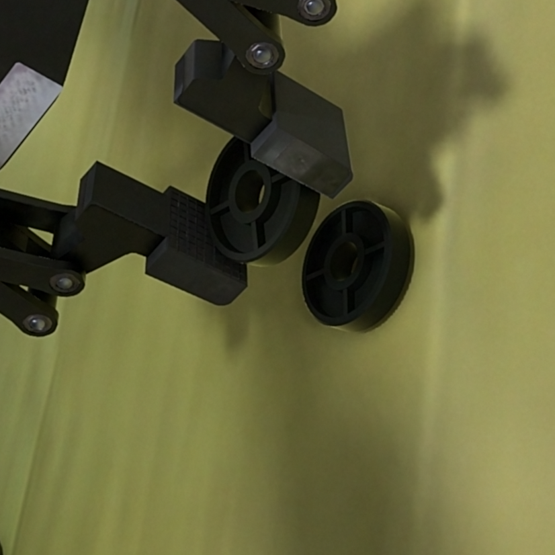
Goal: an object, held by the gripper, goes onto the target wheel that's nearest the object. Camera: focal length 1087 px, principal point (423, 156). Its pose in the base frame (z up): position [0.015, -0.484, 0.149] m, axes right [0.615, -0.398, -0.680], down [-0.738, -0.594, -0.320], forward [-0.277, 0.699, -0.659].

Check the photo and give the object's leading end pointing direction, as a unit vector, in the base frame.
[0.05, 0.14, -0.99]

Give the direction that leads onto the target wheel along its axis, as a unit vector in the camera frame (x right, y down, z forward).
[0.68, 0.32, 0.66]

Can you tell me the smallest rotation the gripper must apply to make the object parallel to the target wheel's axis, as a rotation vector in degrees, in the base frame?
[-8, 3, 0]

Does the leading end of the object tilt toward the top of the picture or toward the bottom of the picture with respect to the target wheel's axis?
Up

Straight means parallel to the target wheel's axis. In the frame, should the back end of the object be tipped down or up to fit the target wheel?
up

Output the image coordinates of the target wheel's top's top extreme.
(366, 199)

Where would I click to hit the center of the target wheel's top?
(343, 261)

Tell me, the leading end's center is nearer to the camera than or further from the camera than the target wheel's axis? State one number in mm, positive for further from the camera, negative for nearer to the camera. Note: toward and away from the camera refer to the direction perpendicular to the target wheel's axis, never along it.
0

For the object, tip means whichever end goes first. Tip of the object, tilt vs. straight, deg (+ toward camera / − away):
-6°

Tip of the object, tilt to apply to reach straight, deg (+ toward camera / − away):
6°

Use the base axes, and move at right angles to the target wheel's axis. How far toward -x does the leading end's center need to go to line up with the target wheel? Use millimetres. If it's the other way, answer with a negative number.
6

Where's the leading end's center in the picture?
(273, 197)

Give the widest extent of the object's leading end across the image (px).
141 px

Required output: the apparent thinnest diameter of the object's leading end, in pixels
91 px

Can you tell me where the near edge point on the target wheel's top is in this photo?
(384, 277)

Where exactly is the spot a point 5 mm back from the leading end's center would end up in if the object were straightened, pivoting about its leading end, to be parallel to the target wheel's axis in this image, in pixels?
(253, 189)

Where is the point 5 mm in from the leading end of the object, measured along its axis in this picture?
(253, 192)

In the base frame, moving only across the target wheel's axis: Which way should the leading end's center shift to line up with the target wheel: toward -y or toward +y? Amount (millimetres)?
-y, 3 mm

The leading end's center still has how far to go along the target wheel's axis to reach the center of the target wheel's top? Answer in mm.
22 mm

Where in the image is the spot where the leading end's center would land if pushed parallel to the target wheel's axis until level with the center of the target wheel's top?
(357, 229)

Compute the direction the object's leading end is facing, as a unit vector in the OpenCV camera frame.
[0.65, 0.20, 0.73]

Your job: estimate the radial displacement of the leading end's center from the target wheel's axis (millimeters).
7 mm
